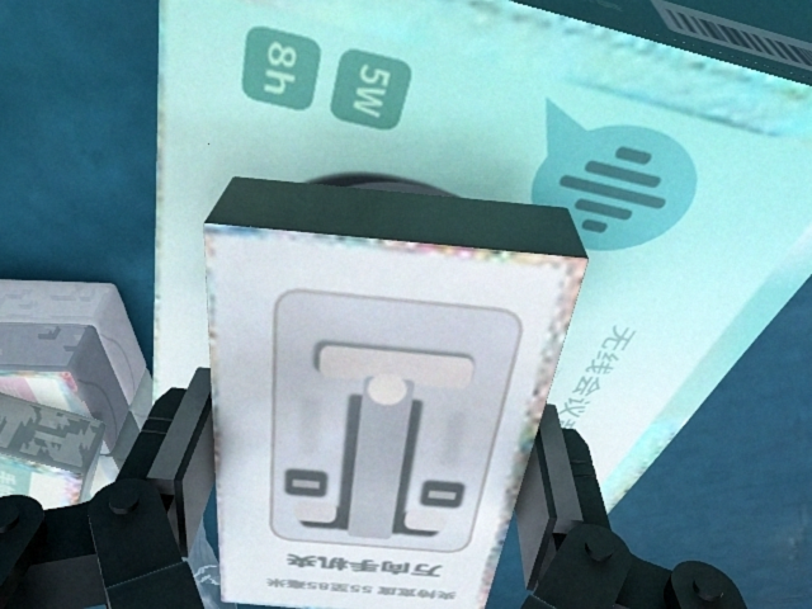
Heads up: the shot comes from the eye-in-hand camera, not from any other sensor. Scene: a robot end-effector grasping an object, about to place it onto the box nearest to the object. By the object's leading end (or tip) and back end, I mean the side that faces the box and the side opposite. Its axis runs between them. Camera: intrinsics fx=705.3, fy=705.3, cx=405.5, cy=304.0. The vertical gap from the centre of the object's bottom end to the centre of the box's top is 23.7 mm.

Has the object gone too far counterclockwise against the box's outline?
Yes
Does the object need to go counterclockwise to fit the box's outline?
No
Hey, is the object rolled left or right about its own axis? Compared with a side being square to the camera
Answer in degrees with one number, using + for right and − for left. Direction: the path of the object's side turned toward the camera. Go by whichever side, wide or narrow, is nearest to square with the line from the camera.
1
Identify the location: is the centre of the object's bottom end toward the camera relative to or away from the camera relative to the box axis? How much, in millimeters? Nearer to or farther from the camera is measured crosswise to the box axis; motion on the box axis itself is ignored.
away, 5 mm
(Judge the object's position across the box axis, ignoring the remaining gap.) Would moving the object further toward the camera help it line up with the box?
Yes
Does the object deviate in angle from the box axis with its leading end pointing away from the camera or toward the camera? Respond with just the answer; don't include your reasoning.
away
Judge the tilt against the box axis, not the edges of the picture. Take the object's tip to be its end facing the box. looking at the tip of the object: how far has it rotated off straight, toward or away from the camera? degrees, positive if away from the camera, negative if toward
+11°
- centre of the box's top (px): (458, 316)
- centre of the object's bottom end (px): (378, 395)
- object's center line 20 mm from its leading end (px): (373, 452)
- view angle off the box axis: 44 deg
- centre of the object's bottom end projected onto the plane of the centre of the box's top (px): (383, 328)
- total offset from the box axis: 21 mm
